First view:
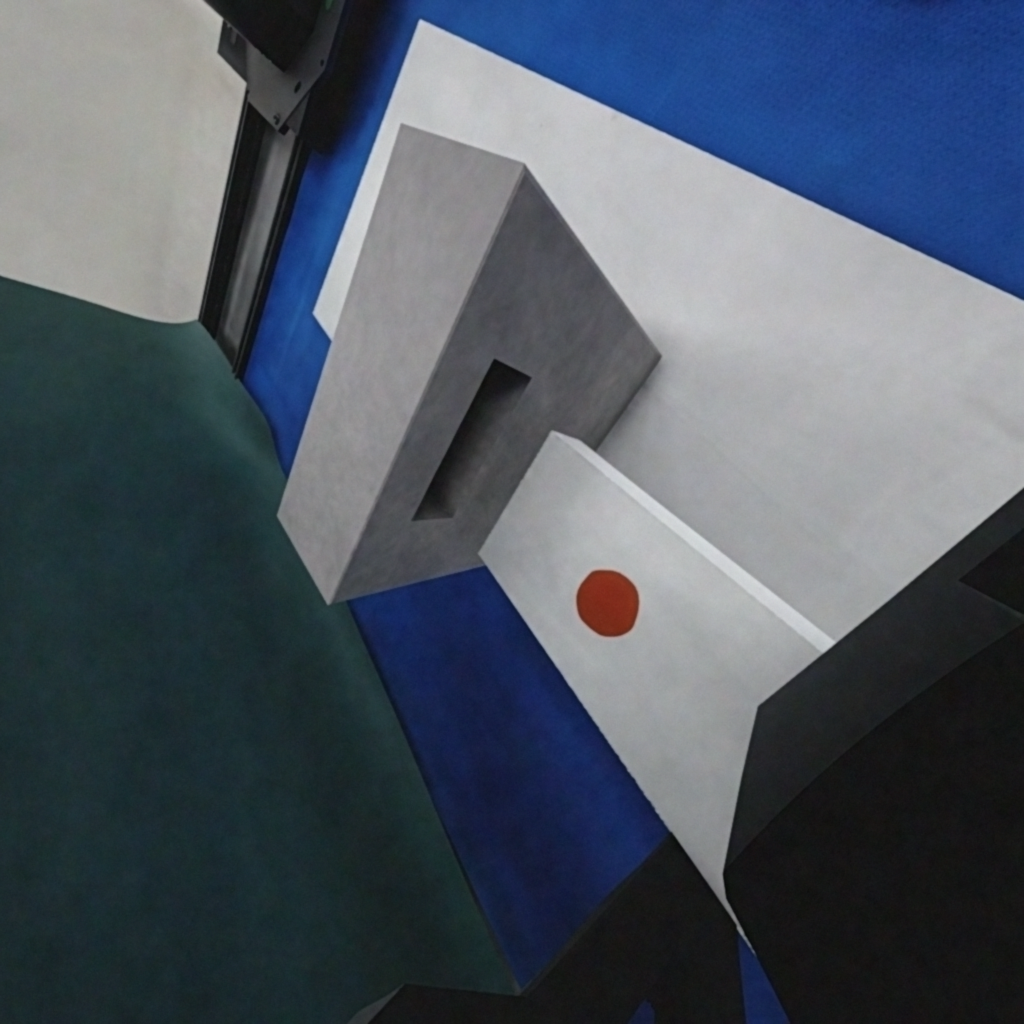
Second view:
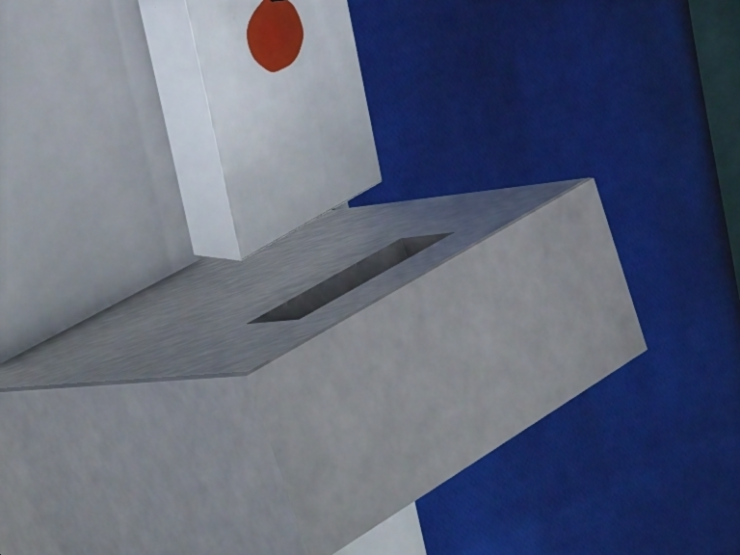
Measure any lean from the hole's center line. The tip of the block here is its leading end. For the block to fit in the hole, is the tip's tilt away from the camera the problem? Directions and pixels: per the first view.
Yes

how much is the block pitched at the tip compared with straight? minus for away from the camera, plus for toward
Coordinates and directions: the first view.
-10°

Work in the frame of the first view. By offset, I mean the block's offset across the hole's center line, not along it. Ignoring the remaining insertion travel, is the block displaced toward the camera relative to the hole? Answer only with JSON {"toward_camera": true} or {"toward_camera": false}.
{"toward_camera": false}

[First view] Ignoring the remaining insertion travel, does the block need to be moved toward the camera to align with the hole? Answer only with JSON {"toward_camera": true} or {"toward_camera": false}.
{"toward_camera": true}

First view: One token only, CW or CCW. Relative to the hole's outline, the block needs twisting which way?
CW

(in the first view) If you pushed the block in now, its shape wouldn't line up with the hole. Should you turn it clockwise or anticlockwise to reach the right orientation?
Turn it clockwise.

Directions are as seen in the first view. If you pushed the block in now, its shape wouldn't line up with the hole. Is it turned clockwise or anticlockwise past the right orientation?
It's turned anticlockwise past it.
